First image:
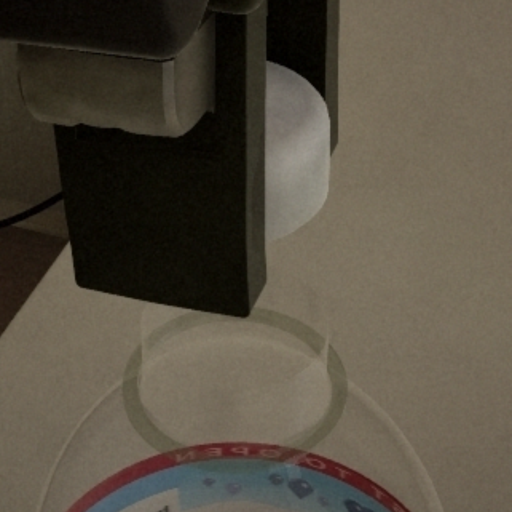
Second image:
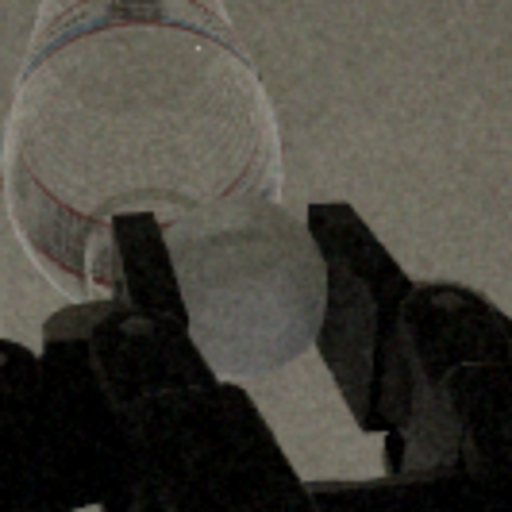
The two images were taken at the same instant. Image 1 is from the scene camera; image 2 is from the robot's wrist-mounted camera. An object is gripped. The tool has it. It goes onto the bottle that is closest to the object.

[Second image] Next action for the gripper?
Tilt the object's back end 4.6 degrees left, pivoting on its leading end. Shift the object 14 mm left and 5 mm away from the camera. Then slide it straight on.

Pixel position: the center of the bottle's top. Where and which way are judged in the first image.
(234, 321)

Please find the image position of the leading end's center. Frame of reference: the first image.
(212, 184)

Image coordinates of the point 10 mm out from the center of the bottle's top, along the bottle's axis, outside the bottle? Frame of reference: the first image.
(234, 257)

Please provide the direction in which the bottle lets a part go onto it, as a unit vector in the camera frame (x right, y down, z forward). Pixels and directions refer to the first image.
[0.01, 0.80, 0.60]

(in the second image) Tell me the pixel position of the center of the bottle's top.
(151, 286)

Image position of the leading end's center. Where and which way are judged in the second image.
(233, 274)

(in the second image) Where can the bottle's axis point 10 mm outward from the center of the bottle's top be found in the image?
(154, 315)

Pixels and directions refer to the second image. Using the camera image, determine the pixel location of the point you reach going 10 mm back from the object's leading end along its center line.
(245, 304)

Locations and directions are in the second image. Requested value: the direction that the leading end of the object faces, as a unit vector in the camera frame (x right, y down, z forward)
[-0.02, -0.41, 0.91]

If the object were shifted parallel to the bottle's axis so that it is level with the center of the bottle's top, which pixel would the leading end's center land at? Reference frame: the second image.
(227, 248)

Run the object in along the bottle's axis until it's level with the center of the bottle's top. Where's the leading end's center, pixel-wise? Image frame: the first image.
(213, 243)
